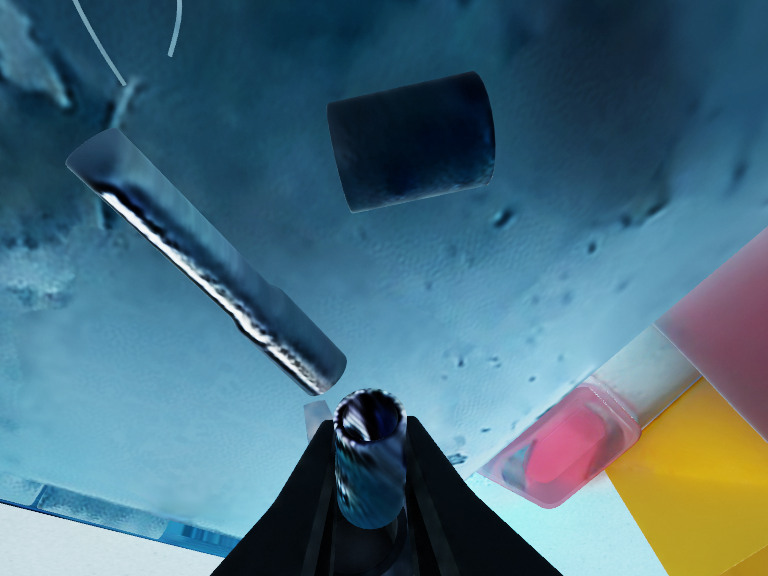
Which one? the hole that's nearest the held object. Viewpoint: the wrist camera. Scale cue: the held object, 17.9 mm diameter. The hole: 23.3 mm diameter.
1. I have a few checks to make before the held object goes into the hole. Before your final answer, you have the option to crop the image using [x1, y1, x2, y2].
[210, 276, 510, 576]
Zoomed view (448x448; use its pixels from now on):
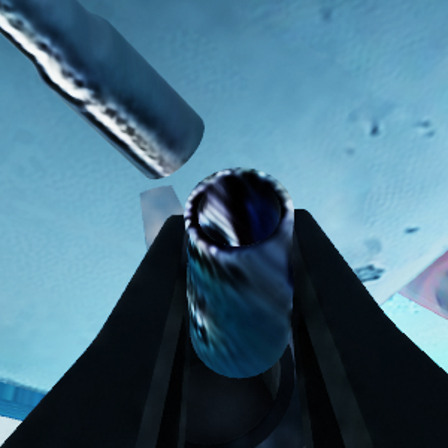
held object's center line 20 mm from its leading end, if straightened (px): (239, 250)
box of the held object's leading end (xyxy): [190, 279, 290, 379]
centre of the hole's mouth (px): (212, 369)
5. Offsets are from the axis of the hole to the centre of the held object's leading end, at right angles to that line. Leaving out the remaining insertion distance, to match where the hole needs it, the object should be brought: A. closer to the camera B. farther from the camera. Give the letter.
A
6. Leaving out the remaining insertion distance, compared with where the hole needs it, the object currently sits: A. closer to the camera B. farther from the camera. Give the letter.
B
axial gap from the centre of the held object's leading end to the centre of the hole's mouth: 3 mm
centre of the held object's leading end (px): (240, 326)
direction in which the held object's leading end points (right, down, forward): [-0.01, 0.83, 0.56]
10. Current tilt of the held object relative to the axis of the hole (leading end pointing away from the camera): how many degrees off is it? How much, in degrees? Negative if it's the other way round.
+4
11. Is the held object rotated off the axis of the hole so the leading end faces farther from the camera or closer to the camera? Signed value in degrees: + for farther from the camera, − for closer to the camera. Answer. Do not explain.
+4
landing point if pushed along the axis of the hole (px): (240, 336)
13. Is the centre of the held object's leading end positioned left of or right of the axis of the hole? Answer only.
right
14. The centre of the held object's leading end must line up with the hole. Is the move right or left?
left
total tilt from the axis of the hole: 4°
